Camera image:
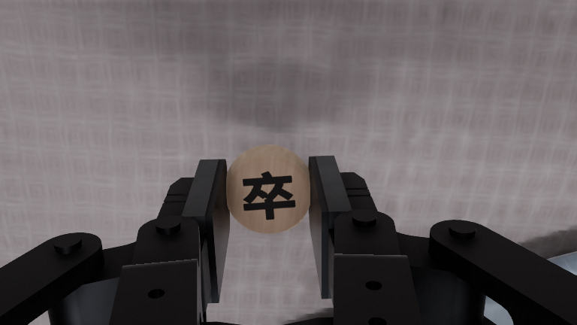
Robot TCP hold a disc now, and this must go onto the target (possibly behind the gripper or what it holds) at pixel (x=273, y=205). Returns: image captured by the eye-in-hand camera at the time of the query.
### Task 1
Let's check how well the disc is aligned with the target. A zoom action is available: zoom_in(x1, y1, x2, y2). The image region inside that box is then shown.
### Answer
zoom_in(120, 15, 430, 325)
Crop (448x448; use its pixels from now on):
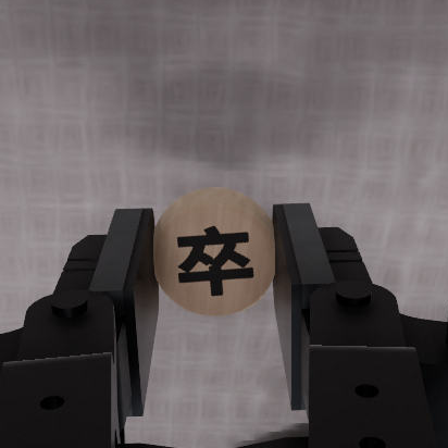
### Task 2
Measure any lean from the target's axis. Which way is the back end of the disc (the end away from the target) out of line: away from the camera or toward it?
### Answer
Toward it
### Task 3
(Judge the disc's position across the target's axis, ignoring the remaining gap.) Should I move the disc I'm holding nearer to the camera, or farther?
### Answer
I should move it farther.
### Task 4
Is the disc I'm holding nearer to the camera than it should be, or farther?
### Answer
It's nearer than it should be.
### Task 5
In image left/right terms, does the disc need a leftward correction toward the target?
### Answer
No
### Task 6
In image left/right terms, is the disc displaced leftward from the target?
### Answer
Yes
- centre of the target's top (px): (222, 275)
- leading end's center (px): (214, 241)
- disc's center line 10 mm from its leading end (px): (214, 260)
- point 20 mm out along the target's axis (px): (221, 327)
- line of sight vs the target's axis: 32°
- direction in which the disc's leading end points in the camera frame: [-0.03, -0.31, 0.95]
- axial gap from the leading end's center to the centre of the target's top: 1.89 cm
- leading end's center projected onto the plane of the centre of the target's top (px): (215, 198)
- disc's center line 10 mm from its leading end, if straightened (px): (214, 268)
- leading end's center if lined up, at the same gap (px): (221, 323)
